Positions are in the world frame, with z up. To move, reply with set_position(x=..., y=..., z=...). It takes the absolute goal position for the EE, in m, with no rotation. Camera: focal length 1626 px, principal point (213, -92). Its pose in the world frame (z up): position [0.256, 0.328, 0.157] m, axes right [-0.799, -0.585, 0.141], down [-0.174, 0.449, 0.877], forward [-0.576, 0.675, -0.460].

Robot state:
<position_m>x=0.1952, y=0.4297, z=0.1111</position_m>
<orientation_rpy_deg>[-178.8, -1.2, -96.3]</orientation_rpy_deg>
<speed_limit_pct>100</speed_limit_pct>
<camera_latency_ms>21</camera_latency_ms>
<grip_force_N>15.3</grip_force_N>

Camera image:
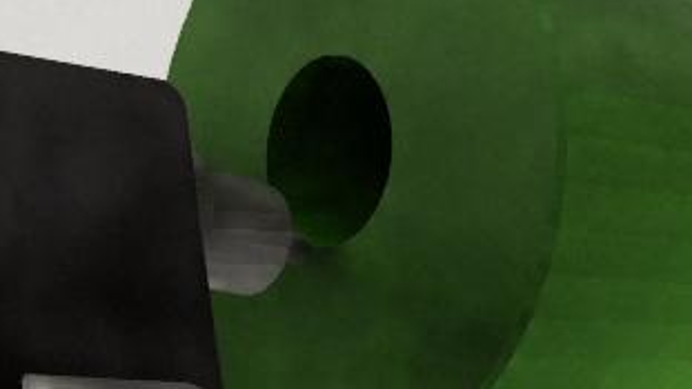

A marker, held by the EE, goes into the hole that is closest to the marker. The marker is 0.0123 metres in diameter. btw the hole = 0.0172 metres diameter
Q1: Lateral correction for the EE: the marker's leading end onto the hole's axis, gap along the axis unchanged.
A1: set_position(x=0.1952, y=0.4256, z=0.1030)
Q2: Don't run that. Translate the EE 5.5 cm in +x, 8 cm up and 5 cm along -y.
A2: set_position(x=0.2502, y=0.3797, z=0.1911)
